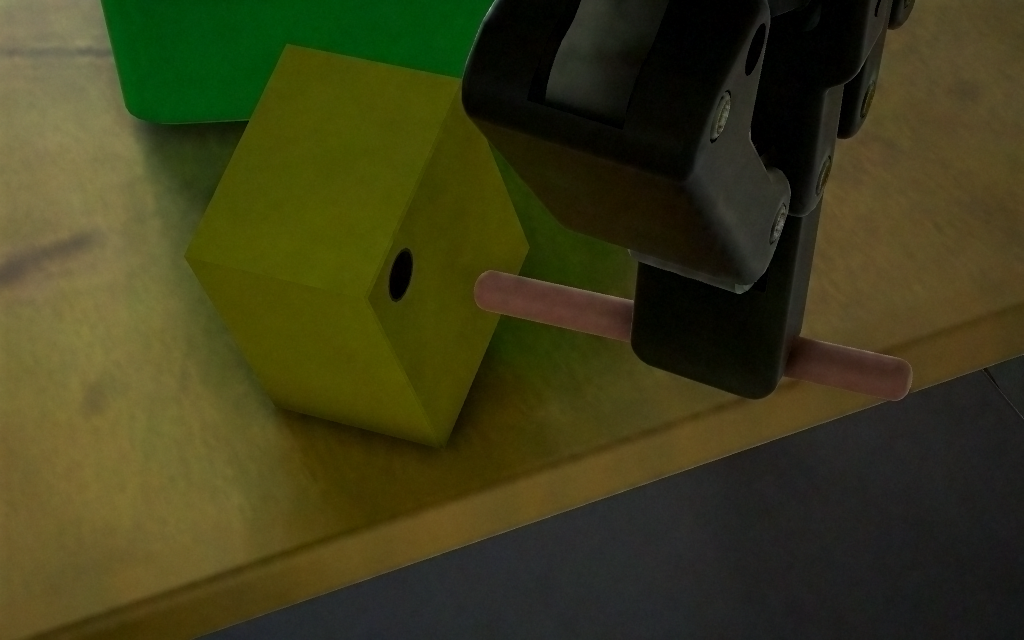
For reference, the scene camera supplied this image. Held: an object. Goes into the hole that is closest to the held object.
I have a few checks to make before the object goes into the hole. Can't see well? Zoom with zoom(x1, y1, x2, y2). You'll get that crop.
zoom(360, 100, 660, 400)
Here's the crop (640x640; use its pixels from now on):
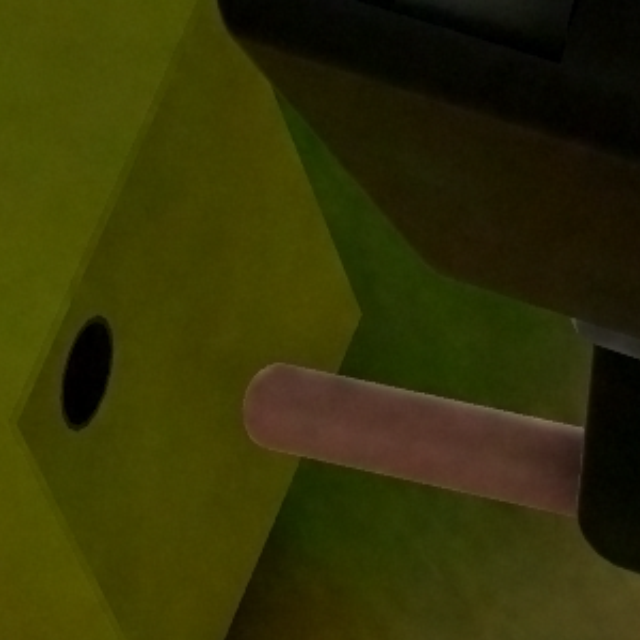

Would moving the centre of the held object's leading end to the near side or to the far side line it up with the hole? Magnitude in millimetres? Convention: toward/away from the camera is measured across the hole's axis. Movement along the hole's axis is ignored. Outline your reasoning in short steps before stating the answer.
Leading end at (251, 400), hole at (87, 373)
Gap along the axis ≈ 11.6 mm
Pushed straight in, it lands at (99, 365)
Its miss has a component of 10.5 px to the far side
Scale that way ≈ 5.7 px/mm
Offset = 10.5 / 5.7 = 1.8 mm
Answer: Near side, 1.8 mm

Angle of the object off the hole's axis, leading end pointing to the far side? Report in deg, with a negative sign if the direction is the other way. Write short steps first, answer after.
Leading end at (251, 400)
20 mm back along its center line: (520, 459)
If it were straight, that would be at (520, 462)
The difference has a component of 1.2 px to the near side
At about 4.82 px/mm, that's 1.2 / 4.82 = 0.2 mm
Its tail end leans asin(0.2 / 20) = 1° that way, so its leading end points to the far side
Answer: 1
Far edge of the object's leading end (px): (267, 404)
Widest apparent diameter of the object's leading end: 84 px
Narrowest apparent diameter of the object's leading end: 32 px
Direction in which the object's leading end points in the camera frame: [-0.91, -0.20, 0.37]
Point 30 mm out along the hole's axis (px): (487, 466)
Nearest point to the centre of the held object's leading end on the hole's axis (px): (239, 408)
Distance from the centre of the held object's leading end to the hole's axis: 2.0 mm
